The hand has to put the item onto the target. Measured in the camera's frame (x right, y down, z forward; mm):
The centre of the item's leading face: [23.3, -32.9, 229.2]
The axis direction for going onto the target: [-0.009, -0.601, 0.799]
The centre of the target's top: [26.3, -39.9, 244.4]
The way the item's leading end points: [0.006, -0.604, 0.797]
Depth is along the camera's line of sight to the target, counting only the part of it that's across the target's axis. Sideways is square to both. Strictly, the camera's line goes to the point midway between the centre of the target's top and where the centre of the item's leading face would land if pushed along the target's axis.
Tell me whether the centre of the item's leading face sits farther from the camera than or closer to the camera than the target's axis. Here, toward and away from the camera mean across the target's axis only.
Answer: closer
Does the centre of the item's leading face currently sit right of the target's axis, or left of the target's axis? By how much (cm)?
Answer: left, 0.22 cm
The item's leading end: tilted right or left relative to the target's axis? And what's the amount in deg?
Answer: right, 1°
